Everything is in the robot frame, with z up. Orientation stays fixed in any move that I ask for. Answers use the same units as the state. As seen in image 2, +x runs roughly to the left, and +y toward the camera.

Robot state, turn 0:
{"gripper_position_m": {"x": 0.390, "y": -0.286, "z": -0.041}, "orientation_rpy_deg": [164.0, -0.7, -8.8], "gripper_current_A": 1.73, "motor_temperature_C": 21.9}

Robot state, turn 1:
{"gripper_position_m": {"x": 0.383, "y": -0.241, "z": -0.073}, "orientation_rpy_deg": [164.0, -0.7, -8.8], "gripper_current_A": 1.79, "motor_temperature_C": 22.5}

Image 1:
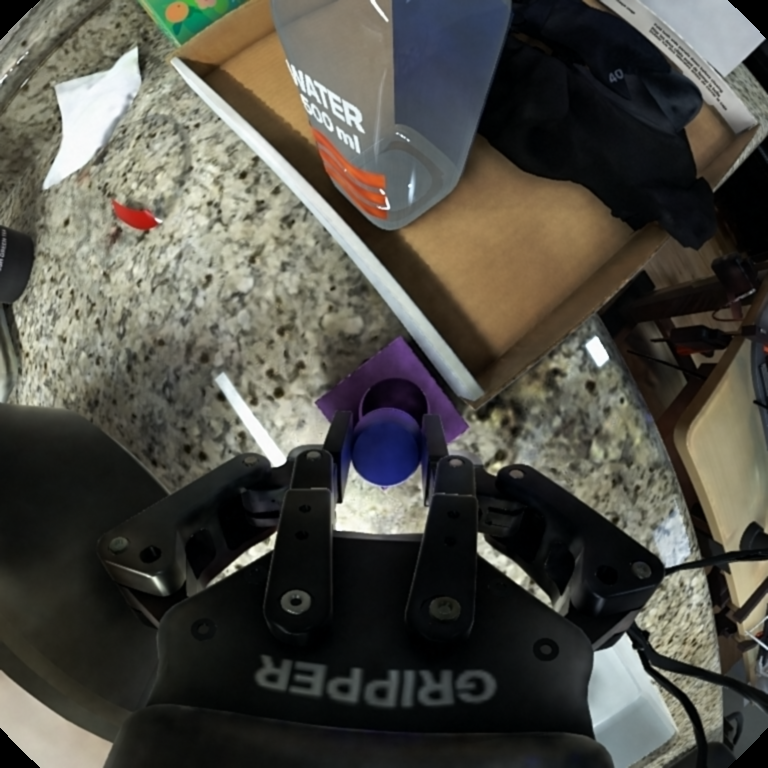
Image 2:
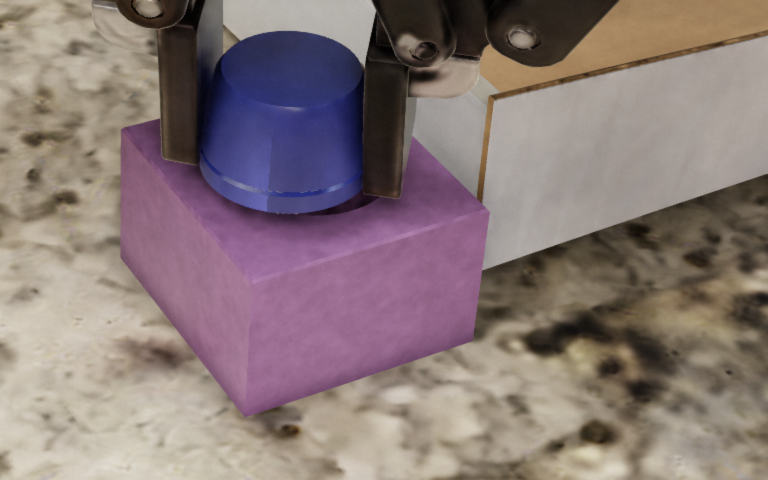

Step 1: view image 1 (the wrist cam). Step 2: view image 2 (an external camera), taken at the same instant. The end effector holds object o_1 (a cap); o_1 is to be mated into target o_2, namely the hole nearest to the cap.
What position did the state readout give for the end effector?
{"x": 0.383, "y": -0.241, "z": -0.073}
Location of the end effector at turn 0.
{"x": 0.390, "y": -0.286, "z": -0.041}
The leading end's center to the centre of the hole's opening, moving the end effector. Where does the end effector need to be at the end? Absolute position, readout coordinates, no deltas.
{"x": 0.378, "y": -0.253, "z": -0.081}
